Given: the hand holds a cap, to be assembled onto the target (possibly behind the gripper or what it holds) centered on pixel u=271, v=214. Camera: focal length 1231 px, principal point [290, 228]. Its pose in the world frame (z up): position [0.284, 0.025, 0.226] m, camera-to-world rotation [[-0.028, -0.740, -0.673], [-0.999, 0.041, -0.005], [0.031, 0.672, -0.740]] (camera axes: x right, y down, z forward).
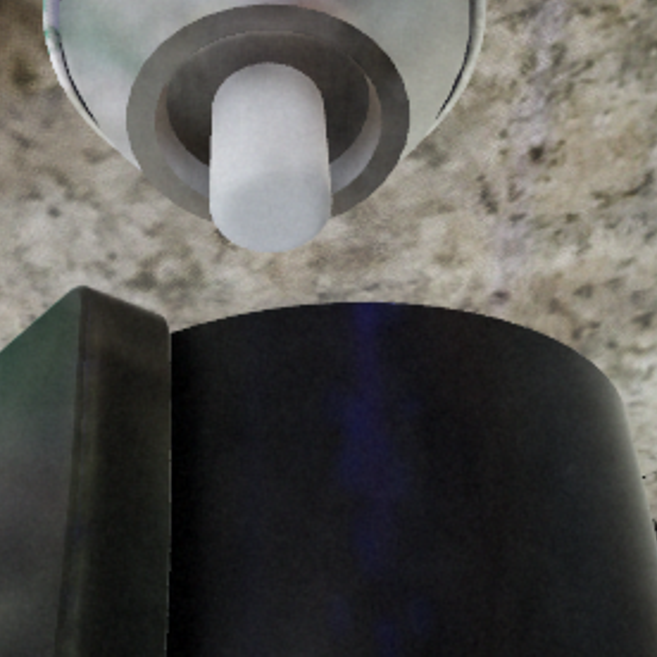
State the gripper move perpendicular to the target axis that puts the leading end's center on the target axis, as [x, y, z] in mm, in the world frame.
[8.4, 4.3, 0.0]
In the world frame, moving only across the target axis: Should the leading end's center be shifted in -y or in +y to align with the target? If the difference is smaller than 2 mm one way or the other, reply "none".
+y
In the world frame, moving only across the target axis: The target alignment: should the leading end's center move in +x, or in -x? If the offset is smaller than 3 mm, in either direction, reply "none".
+x
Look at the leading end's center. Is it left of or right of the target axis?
Right
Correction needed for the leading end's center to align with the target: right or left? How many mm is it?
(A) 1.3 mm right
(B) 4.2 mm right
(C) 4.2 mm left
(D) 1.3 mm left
C
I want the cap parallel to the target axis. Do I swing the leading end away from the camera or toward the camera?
Away
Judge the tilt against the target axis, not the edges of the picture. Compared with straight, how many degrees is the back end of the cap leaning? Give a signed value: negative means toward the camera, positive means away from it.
+10°
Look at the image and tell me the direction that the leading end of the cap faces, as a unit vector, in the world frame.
[0.18, 0.01, -0.98]
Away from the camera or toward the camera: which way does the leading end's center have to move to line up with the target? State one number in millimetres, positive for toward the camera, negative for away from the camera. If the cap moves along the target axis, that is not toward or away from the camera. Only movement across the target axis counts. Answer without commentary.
8.4
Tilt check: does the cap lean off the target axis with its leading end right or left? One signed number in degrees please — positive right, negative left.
-1
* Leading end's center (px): [329, 465]
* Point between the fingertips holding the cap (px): [336, 426]
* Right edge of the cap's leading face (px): [622, 448]
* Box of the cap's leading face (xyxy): [31, 300, 627, 578]
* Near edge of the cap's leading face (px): [327, 300]
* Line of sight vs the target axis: 42 deg
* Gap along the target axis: 23.9 mm
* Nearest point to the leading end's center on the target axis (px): [276, 405]
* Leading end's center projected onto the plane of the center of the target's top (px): [316, 274]
